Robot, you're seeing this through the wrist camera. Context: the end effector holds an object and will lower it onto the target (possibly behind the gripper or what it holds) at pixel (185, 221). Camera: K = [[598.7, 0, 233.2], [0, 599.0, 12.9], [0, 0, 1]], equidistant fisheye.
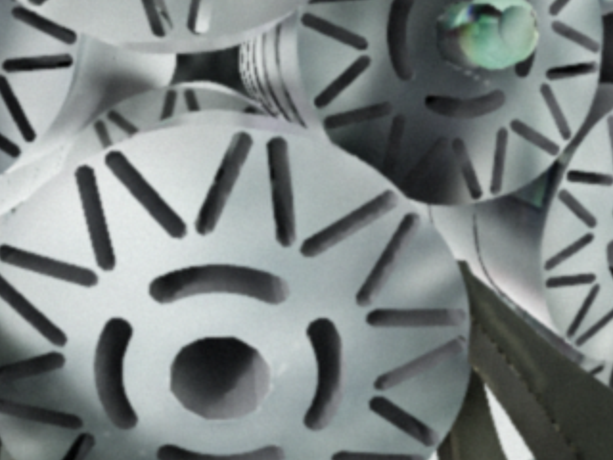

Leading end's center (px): (223, 288)
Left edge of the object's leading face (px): (47, 259)
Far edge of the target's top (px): (171, 342)
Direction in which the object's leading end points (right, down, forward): [0.00, 0.11, 0.99]
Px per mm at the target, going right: 3.7
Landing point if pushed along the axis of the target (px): (223, 234)
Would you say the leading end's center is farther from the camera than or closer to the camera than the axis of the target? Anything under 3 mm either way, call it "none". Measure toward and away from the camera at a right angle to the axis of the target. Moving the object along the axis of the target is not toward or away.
none
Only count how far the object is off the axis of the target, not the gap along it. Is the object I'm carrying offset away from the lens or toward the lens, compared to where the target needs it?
It's offset away from the lens.
